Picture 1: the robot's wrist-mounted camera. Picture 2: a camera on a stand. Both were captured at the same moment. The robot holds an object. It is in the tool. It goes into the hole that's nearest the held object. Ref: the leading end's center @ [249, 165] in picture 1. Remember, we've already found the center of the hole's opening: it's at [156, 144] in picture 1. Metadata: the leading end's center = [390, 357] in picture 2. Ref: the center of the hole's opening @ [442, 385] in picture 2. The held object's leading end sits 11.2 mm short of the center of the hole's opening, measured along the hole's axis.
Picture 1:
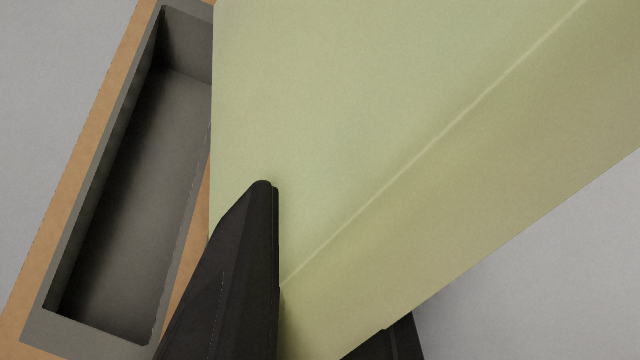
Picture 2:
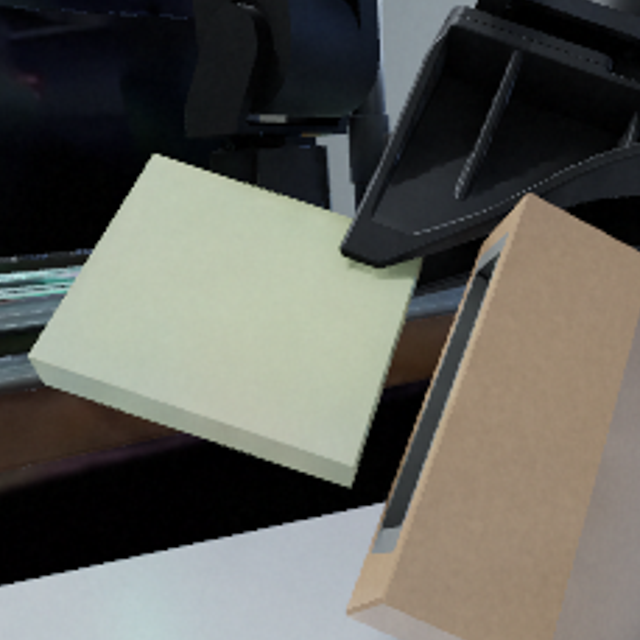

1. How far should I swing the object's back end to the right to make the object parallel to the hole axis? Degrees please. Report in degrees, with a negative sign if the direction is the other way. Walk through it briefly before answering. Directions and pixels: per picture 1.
Leading end at [249, 165]
30 mm back along its center line: [355, 40]
If it were straight, that would be at [302, 26]
The difference has a component of 57.6 px to the right
At about 7.36 px/mm, that's 57.6 / 7.36 = 7.8 mm
Its back end leans asin(7.8 / 30) = 15° that way, so its leading end points to the left
Answer: -15

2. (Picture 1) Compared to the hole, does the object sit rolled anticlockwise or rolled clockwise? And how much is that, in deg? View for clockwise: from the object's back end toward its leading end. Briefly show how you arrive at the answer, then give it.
Across its leading end, its midline runs from [209, 151] to [286, 178]
Matched to the hole, that would run from [210, 146] to [286, 184]
So it's rolled about 10° anticlockwise
Answer: 10° anticlockwise

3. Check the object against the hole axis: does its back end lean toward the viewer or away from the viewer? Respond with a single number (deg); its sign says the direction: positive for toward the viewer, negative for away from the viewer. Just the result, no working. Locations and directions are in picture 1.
-4

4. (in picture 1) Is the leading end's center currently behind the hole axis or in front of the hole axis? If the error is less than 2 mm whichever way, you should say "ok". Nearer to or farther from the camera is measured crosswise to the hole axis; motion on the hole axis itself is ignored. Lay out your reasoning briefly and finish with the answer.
Picture 1: leading end at [249, 165], hole at [156, 144]
Picture 2: leading end at [390, 357], hole at [442, 385]
Let g be the gap along the axis, d the offset away from picture 1's camera, and s the offset to the right in picture 1
s ≈ 16.0 mm
In picture 1 it looks -0.2 mm out along the axis: 0.65 g + 0.76 d - 0.07 s = -0.2
In picture 2 it looks 14.8 mm out along the axis: 0.98 g - 0.1 d + 0.19 s = 14.8
Solving: g = 11.2 mm, d = -8.3 mm
Answer: in front
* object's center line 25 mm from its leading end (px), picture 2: [296, 331]
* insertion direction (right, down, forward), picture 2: [0.89, 0.44, 0.15]
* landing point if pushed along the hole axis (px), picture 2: [429, 377]
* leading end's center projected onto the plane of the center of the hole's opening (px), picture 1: [234, 204]

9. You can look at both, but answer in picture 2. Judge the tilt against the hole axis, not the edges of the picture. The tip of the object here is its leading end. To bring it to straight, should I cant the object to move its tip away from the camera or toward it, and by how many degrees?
Tip away from the camera, 12°

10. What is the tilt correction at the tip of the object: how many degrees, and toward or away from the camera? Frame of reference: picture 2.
12° away from the camera
